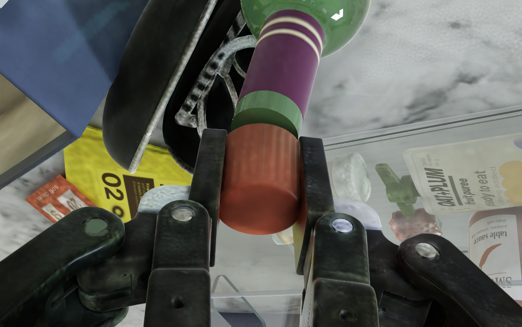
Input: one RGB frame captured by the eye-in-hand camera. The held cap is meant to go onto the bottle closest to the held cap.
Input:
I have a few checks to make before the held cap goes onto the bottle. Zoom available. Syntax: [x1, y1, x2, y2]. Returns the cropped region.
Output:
[190, 70, 350, 230]
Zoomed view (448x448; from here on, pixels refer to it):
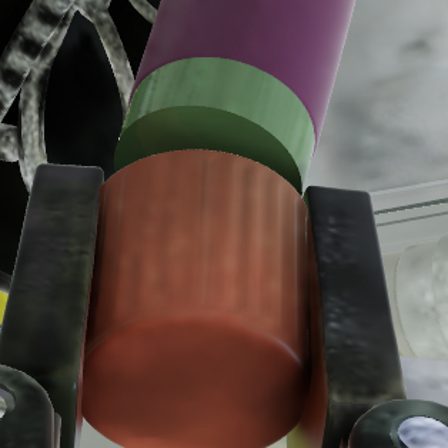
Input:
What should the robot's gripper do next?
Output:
Tilt the held cap's tail end 9.8° to the left and 3.0° away from the viewer, pivoting on its leading end. Shift the held cap 0.7 mm to the left and 1.6 mm toward the viewer. Then push it straight on.
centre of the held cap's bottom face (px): (198,230)
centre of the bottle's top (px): (206,178)
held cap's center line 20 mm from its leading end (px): (191,381)
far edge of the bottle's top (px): (189,239)
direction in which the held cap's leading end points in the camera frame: [0.03, -0.74, 0.67]
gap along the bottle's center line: 6.1 mm
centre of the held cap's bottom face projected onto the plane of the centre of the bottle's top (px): (210,189)
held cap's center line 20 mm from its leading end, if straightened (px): (154,380)
